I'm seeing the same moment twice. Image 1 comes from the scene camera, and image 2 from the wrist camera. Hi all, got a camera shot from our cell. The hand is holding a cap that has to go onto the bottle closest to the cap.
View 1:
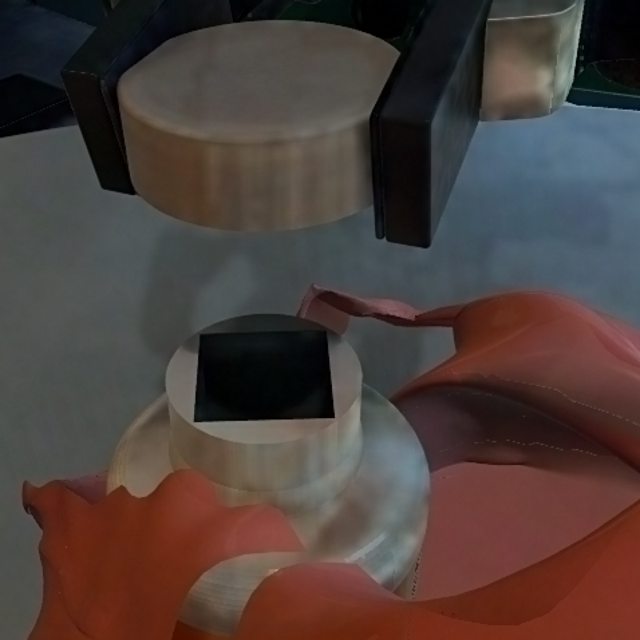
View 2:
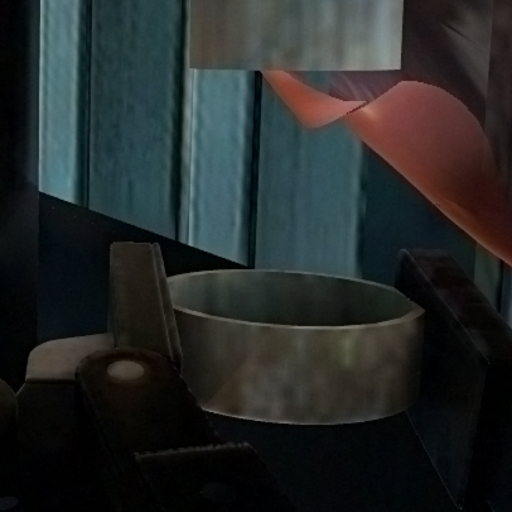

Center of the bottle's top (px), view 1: [263, 373]
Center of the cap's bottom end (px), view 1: [268, 158]
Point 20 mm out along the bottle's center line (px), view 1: [259, 268]
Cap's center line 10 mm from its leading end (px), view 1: [264, 91]
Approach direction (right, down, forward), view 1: [0.03, 0.76, 0.64]
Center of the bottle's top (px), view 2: [293, 68]
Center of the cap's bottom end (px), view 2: [284, 295]
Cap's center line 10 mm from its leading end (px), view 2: [281, 362]
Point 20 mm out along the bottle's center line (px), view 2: [289, 201]
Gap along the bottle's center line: 33 mm
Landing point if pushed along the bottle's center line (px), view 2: [291, 69]
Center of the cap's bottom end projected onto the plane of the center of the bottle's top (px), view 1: [273, 335]

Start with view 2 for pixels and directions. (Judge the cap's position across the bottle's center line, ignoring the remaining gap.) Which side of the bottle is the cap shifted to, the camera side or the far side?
The camera side, 10 mm.

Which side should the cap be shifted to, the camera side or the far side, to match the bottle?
The far side, 10 mm.

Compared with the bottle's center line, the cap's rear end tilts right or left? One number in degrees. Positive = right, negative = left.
-1.1

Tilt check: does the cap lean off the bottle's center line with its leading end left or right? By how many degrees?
Right, 1.1°

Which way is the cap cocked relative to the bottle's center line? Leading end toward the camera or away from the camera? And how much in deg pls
Away, 0.5°

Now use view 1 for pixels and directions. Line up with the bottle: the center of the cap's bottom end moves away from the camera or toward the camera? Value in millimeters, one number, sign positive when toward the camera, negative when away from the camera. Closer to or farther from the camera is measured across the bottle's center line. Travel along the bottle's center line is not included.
9

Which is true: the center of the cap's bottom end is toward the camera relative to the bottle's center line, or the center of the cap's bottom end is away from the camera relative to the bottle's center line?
Away
